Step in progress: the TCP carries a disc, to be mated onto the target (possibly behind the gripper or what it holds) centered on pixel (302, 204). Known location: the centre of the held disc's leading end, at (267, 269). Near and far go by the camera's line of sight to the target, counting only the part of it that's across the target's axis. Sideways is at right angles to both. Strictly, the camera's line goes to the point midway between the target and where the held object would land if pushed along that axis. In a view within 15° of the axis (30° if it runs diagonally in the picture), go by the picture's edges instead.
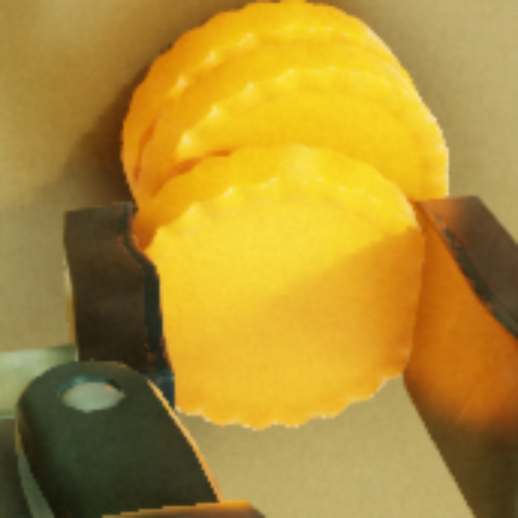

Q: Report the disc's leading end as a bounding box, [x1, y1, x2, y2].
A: [113, 141, 422, 386]

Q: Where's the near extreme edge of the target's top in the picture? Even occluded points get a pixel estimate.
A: (243, 89)

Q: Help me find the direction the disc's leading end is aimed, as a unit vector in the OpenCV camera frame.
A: [-0.03, -0.51, 0.86]

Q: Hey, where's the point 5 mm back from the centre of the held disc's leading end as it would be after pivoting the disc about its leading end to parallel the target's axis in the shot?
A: (281, 299)

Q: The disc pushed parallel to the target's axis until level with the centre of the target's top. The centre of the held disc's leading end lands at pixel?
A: (259, 254)

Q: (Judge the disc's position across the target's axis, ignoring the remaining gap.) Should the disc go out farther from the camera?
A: No

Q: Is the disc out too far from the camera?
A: Yes

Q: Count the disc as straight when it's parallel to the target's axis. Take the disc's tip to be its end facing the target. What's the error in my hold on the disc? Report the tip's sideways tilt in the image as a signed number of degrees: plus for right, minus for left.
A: 7°

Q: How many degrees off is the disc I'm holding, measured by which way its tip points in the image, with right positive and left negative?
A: 7°
